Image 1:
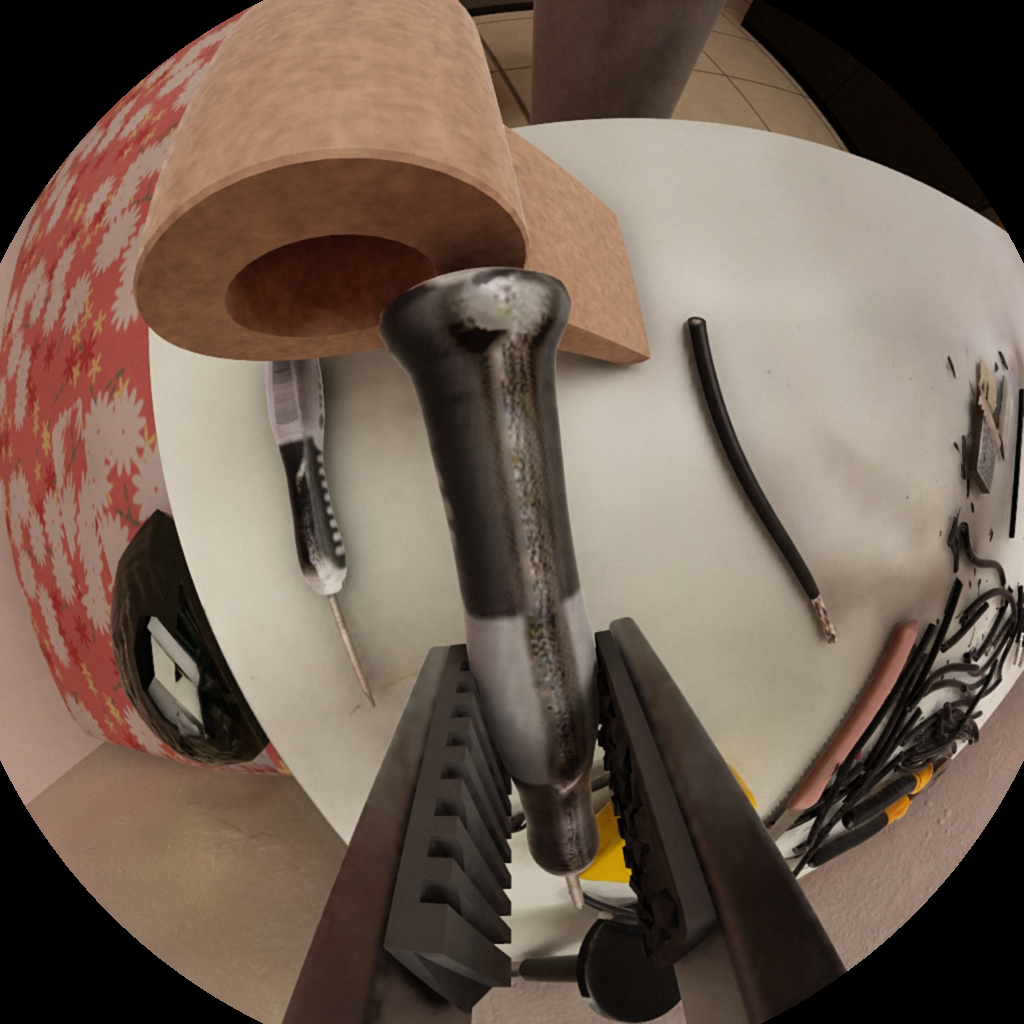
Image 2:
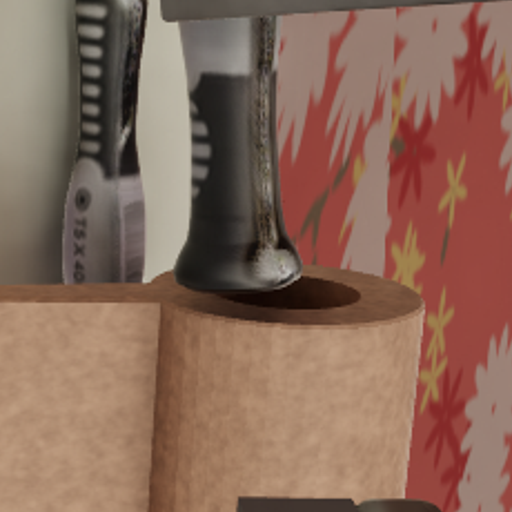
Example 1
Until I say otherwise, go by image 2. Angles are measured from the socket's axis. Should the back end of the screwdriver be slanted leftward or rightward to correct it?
It should be slanted rightward.

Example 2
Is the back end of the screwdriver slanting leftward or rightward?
It slants leftward.

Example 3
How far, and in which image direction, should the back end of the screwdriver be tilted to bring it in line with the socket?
6° to the right

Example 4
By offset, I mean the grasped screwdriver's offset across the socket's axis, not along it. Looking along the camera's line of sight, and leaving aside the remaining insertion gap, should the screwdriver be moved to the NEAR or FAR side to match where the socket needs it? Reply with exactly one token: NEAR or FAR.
FAR

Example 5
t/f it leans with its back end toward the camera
false

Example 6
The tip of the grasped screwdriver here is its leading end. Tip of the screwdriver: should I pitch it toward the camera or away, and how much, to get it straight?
Away, 2°

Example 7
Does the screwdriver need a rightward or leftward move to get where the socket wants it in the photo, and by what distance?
Rightward, 7 mm
